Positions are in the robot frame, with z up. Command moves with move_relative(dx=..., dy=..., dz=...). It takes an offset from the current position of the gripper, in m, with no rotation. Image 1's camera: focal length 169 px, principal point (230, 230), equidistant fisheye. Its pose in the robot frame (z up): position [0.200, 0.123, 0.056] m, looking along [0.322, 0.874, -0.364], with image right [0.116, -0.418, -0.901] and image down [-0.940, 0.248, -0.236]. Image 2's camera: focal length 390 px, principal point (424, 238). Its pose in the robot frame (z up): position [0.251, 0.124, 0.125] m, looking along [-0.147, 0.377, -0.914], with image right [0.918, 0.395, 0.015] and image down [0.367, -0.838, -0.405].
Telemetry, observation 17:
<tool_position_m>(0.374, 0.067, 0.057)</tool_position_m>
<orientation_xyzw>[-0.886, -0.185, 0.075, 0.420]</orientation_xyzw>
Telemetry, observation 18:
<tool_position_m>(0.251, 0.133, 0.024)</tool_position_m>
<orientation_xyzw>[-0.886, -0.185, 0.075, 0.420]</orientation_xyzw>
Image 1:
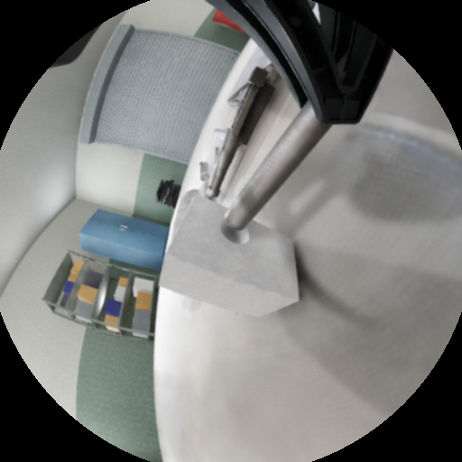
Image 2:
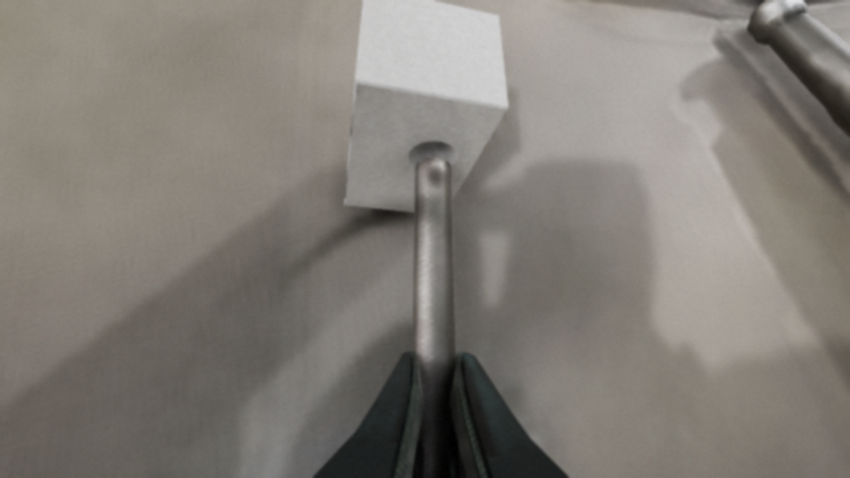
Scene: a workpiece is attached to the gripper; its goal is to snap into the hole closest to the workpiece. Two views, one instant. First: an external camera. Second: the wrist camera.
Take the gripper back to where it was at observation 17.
move_relative(dx=0.123, dy=-0.066, dz=0.033)
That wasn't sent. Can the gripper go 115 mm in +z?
move_relative(dx=0.000, dy=0.000, dz=0.115)
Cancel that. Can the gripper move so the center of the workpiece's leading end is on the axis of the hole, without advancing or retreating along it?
move_relative(dx=0.000, dy=0.000, dz=-0.003)
